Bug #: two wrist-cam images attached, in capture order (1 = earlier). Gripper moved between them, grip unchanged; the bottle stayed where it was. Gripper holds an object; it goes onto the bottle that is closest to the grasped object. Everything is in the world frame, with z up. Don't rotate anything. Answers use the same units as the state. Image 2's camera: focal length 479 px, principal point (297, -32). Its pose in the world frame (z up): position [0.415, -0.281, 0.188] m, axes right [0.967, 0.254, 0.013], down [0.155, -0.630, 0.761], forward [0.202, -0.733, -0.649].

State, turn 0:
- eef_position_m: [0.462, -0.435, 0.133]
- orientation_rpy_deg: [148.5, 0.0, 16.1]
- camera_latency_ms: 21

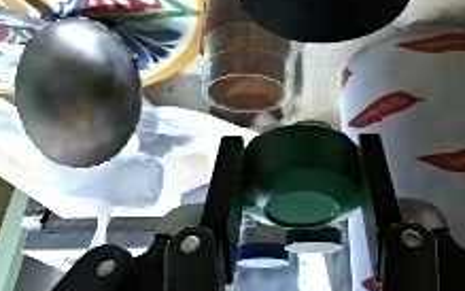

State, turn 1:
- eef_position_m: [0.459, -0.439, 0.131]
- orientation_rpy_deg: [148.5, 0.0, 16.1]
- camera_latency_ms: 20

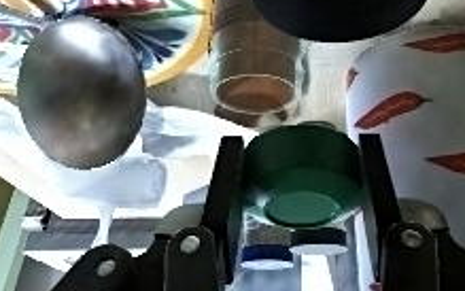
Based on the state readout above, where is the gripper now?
[0.459, -0.439, 0.131]
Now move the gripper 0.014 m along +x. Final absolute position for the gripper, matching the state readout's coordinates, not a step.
[0.473, -0.439, 0.131]
